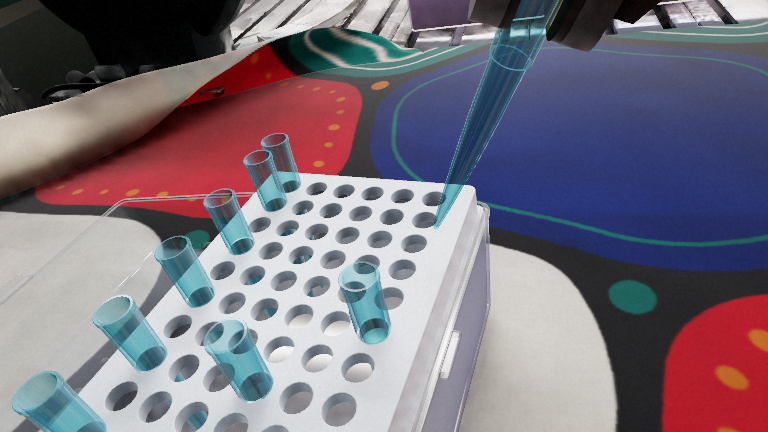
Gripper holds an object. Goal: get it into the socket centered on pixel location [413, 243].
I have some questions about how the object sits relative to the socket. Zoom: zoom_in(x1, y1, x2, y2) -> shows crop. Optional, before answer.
zoom_in(330, 90, 550, 310)
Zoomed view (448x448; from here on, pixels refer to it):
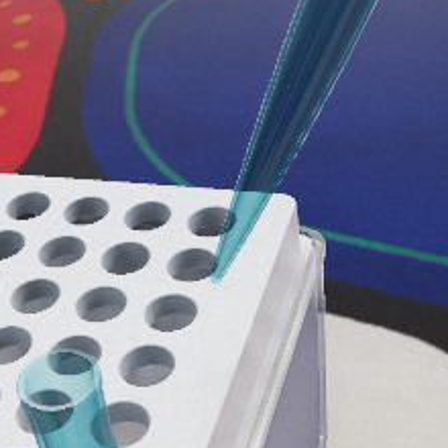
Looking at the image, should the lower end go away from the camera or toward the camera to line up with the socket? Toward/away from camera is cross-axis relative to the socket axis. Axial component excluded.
away
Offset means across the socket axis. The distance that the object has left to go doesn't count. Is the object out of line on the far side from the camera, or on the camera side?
On the camera side, 5.6 mm.
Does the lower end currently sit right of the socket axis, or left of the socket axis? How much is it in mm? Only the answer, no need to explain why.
right, 6.5 mm
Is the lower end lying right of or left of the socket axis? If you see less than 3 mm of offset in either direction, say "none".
right
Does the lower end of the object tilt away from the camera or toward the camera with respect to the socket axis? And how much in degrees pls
away, 13 degrees
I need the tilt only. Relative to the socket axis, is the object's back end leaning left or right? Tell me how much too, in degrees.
right, 20 degrees
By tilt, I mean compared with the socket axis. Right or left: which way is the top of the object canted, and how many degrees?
Right, 20 degrees
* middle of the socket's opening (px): (170, 312)
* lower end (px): (214, 280)
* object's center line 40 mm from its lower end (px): (321, 37)
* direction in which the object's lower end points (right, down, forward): [-0.19, 0.62, 0.76]
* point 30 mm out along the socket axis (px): (138, 130)
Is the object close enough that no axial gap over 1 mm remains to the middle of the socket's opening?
no
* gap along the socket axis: 9.2 mm
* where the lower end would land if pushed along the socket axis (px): (221, 332)
